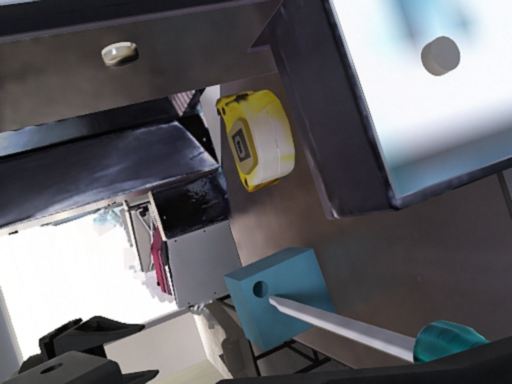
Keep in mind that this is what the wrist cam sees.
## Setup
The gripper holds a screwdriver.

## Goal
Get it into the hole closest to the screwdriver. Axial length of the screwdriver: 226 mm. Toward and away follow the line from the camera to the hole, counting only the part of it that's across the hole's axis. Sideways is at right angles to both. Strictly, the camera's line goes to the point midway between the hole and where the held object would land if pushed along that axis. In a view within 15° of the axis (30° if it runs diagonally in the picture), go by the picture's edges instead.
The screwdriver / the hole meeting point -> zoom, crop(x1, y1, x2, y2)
crop(210, 270, 310, 370)
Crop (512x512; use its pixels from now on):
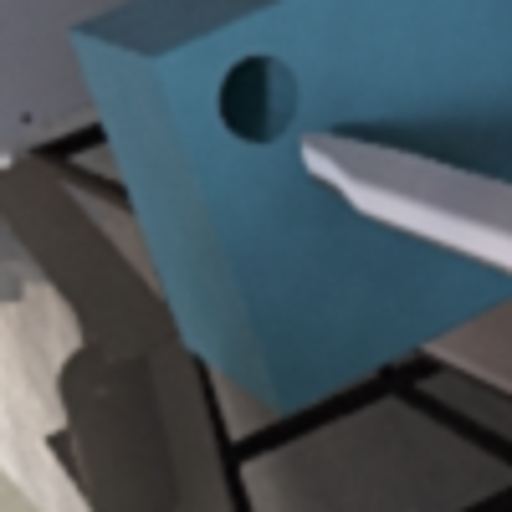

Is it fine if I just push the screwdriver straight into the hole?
Not yet. Shift the screwdriver 4.2 mm up in the image and 6.8 mm towards the camera. Then slide it straight in.
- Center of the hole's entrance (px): (259, 100)
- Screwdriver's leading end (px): (308, 158)
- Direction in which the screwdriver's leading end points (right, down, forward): [-0.34, 0.09, 0.94]
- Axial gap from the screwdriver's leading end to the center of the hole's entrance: 3.1 mm
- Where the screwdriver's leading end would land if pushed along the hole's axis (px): (298, 154)
